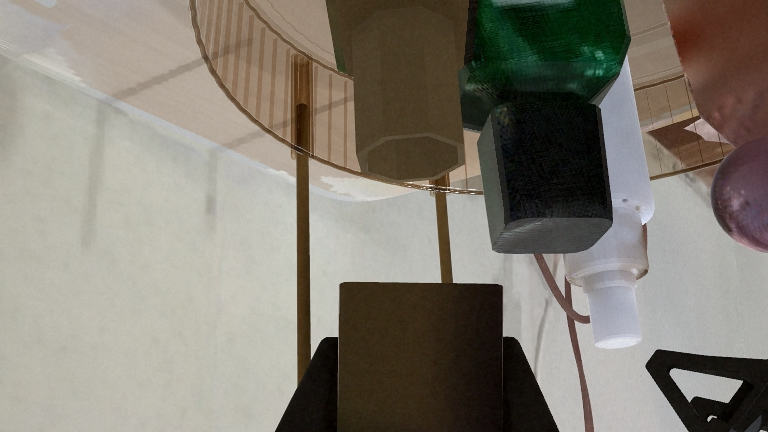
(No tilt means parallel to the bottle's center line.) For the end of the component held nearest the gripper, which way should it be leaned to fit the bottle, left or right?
right
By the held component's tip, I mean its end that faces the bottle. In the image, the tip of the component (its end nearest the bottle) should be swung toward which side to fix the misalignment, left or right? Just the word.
left
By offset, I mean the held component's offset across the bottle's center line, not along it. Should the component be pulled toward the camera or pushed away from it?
pushed
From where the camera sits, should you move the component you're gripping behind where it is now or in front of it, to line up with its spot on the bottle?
Behind
